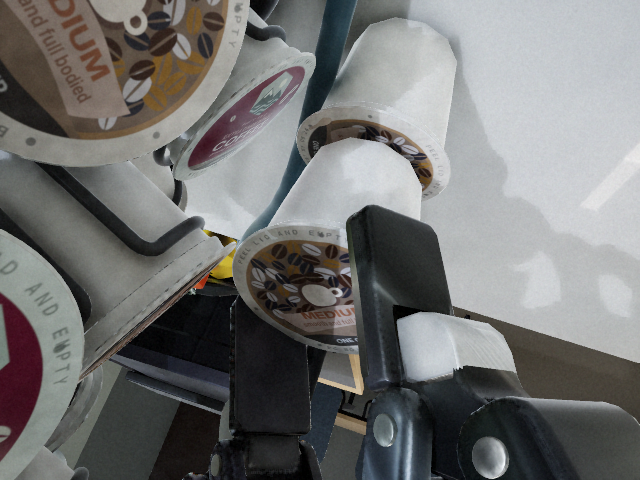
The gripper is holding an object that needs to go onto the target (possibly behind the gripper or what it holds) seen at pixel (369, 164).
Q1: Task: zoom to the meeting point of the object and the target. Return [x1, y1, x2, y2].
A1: [230, 20, 540, 330]
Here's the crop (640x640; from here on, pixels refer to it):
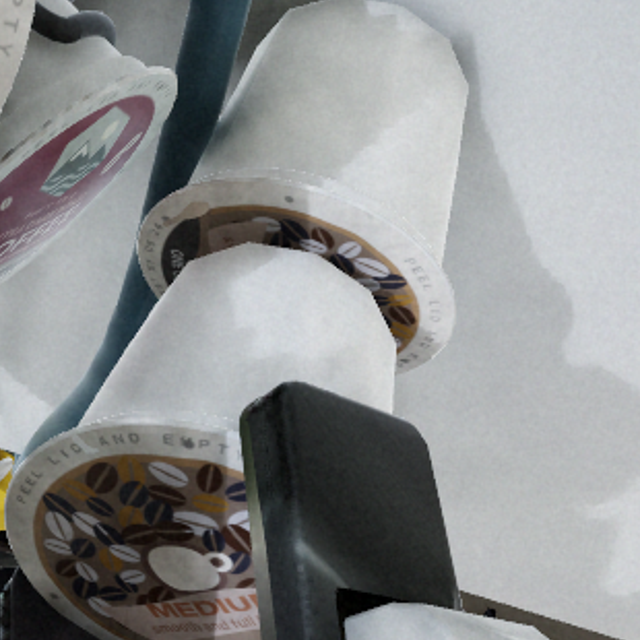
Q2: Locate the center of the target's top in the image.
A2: (288, 298)
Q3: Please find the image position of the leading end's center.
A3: (273, 344)
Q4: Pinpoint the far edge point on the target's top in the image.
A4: (264, 372)
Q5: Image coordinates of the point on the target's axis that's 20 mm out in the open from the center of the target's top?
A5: (252, 408)
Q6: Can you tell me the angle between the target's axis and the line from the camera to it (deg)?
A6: 57.2°
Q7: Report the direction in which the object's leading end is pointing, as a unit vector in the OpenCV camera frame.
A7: [0.26, -0.70, 0.67]
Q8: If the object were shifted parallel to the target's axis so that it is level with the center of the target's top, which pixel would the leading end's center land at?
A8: (288, 298)
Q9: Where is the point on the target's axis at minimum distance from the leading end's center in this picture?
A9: (273, 344)
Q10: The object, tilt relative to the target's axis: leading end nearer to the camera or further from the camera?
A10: Further
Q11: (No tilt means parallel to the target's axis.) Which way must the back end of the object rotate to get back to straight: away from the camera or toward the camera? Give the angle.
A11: Away from the camera, 19.1°
